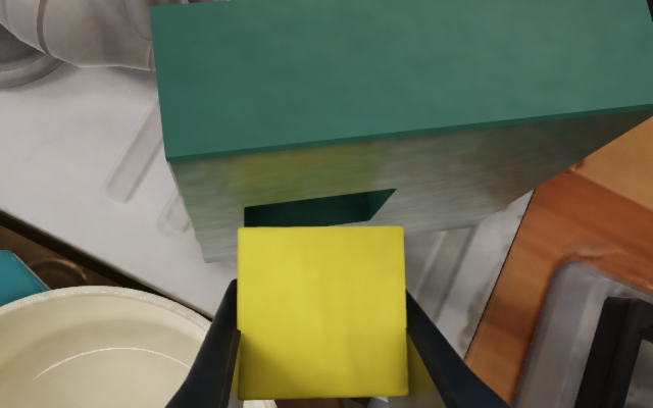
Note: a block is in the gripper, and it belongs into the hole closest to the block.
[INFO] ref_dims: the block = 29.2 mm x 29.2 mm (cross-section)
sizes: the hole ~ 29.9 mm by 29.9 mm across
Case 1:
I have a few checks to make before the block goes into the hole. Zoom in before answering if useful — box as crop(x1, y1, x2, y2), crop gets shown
crop(170, 28, 550, 408)
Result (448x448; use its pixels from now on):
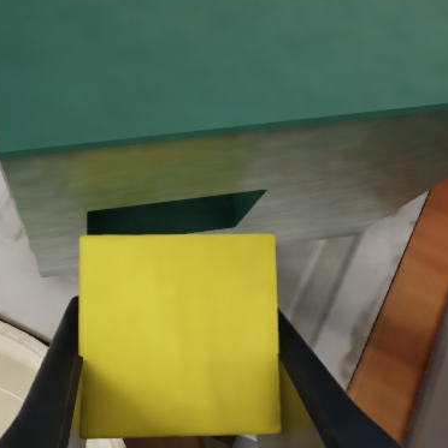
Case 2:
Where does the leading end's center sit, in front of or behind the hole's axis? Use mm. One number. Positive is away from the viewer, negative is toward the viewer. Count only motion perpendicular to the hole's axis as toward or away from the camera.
-10.2
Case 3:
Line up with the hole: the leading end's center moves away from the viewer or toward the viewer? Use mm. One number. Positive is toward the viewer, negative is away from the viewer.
-10.2
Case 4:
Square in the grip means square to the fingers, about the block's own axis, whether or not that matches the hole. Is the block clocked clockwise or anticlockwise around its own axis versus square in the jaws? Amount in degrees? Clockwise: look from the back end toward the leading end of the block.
1 deg anticlockwise
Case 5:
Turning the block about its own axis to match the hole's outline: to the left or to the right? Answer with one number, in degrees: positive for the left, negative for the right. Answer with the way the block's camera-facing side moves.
-3
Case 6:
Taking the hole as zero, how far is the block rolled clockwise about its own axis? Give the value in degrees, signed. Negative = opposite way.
-3
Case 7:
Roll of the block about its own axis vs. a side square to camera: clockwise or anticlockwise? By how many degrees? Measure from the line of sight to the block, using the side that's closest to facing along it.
4 deg clockwise
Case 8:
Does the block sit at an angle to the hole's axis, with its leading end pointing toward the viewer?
Yes
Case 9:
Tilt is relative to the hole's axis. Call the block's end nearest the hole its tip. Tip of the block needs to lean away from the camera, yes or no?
Yes
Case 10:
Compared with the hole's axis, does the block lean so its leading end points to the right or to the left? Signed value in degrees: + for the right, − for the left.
8
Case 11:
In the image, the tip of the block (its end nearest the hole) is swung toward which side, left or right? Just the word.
right
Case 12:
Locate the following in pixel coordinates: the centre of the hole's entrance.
(169, 220)
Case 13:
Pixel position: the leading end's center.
(172, 243)
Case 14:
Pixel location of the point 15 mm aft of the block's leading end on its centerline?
(173, 334)
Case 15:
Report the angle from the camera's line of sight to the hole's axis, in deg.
78
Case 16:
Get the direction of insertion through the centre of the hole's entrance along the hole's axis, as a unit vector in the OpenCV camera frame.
[-0.16, -0.96, 0.22]
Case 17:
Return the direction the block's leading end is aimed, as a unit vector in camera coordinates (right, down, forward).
[-0.02, -0.99, 0.15]
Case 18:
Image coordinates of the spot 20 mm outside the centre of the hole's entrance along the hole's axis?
(187, 330)
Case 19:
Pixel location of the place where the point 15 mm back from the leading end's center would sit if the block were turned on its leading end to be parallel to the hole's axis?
(186, 333)
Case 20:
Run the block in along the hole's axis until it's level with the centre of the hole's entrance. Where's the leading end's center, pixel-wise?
(166, 208)
